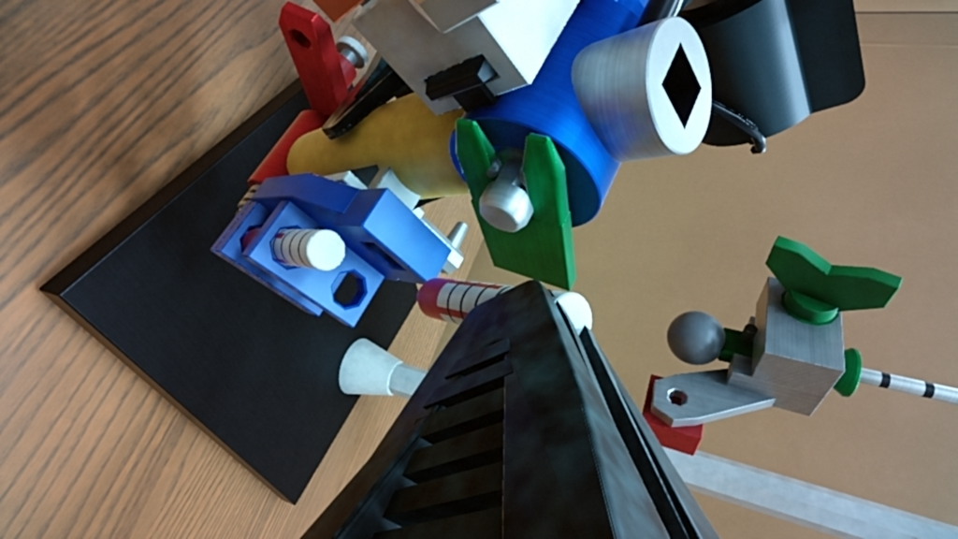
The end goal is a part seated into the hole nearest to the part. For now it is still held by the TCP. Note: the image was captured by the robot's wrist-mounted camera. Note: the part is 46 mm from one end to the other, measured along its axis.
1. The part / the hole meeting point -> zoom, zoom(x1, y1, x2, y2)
zoom(280, 150, 530, 400)
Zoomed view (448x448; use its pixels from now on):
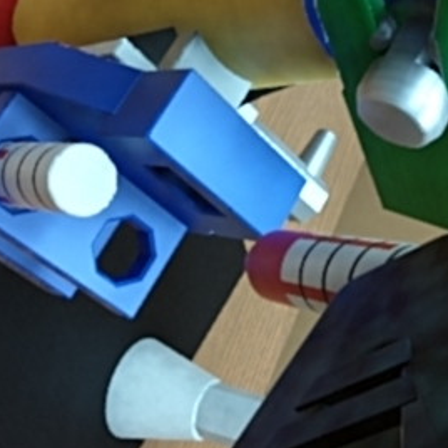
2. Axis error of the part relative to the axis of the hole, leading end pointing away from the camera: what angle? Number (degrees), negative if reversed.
+11
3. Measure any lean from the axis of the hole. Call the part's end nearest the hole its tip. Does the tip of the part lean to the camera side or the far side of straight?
It leans to the far side, by 11°.
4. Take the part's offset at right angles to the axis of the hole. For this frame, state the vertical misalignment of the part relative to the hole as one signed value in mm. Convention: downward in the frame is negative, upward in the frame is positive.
+1.9 mm
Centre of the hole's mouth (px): [124, 250]
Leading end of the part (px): [268, 263]
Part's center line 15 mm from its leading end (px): [329, 275]
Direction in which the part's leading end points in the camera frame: [-0.53, -0.04, 0.84]
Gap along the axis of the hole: 35.4 mm
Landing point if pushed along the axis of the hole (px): [128, 238]
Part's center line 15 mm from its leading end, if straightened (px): [349, 278]
